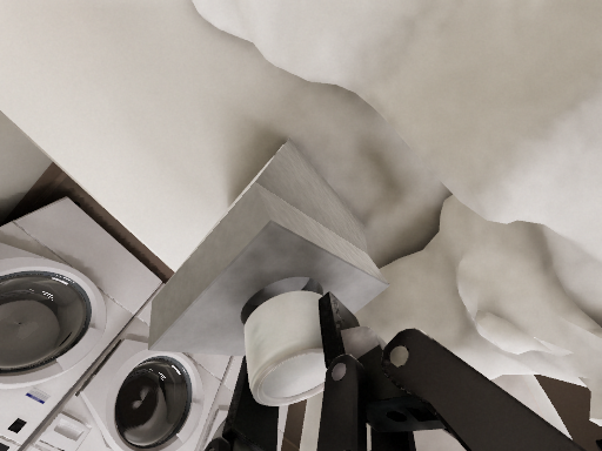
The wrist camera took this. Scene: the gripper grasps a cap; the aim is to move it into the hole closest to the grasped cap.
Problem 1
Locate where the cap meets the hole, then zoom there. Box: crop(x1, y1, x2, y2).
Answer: crop(210, 250, 380, 420)
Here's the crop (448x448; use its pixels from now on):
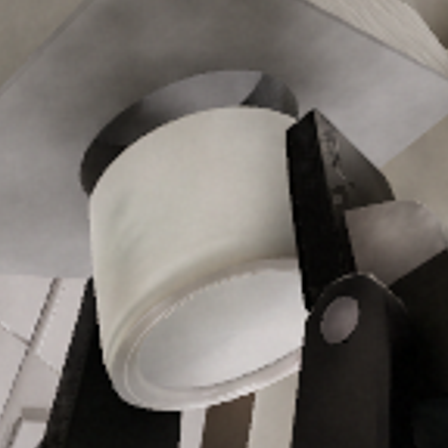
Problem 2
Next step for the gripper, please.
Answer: Swing the cap's tail end 4° right and 7° farther from the camera, pivoting on its leading end. Move the cap 2.0 mm farther from the camera. Then guide it straight in.
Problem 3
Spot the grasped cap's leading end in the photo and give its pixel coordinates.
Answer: (211, 188)
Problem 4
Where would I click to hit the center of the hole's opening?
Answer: (196, 147)
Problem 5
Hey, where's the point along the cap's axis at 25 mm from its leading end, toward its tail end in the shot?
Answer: (246, 323)
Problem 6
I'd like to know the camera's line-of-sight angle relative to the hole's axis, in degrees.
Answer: 60°
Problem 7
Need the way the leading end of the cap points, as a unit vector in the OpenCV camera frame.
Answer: [-0.25, -0.56, 0.79]
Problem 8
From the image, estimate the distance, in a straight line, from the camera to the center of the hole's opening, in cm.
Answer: 14.2 cm
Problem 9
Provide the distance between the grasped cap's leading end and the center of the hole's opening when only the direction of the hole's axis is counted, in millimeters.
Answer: 10.3 mm
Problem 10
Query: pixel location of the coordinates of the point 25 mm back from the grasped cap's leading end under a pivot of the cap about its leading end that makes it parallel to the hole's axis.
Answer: (260, 325)
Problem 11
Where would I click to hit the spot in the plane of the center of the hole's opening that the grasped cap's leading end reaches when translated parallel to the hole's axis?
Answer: (195, 141)
